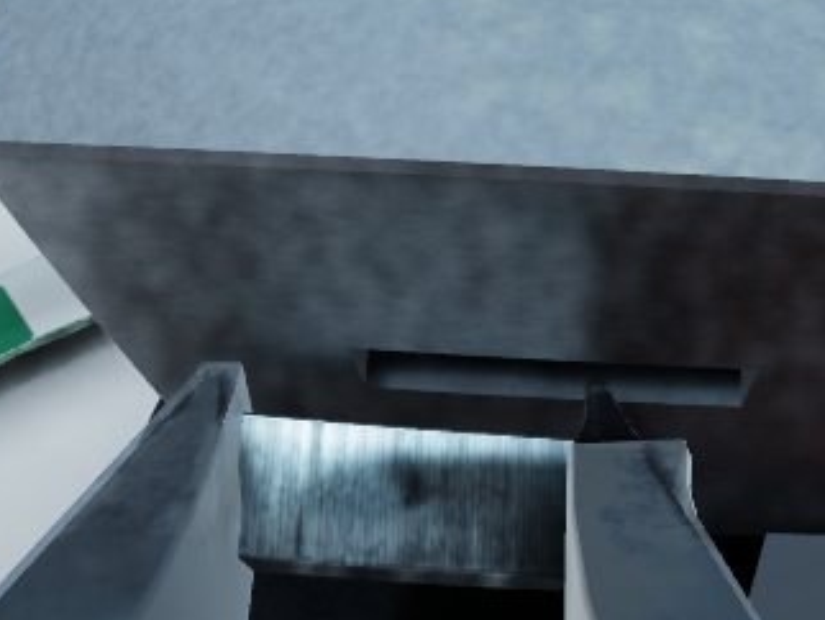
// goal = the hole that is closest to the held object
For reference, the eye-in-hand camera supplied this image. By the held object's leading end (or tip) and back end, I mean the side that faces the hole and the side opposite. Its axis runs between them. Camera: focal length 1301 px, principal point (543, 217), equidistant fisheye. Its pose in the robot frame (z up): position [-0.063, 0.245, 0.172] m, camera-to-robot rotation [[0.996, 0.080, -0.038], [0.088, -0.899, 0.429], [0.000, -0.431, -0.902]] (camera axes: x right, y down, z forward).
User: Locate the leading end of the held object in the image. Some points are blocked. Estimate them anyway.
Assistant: (398, 433)
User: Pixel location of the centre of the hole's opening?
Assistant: (553, 380)
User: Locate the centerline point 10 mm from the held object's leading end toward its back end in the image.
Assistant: (392, 546)
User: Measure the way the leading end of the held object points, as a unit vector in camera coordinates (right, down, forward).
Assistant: [0.01, -0.89, 0.45]
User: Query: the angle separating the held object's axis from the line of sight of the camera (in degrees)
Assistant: 73.1
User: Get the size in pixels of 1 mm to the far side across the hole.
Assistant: 3.7
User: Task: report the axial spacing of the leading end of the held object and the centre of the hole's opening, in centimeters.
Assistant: 0.5
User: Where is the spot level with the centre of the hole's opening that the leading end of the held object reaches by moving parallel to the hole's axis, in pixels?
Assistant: (403, 379)
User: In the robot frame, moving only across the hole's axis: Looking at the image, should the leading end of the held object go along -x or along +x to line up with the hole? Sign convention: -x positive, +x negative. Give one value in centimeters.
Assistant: -1.3
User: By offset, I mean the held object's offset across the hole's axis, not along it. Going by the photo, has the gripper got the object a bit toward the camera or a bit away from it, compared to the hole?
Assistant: A bit away from the camera, 3 mm.
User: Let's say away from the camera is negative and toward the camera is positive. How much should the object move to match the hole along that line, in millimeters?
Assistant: +3 mm
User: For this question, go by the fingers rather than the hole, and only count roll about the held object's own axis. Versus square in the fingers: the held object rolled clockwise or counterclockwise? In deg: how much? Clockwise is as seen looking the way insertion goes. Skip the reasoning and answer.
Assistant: 9.0° clockwise
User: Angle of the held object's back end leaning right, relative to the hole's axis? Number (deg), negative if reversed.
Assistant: 2.3
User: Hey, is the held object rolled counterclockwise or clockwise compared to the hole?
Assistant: Clockwise
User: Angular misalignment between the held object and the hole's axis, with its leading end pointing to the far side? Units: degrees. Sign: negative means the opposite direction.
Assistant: 1.3
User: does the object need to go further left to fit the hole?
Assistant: no
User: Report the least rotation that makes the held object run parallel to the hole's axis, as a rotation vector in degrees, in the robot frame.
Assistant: [1, 0, -2]
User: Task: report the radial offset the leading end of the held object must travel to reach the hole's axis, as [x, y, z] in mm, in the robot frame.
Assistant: [13.2, 0.5, 2.1]
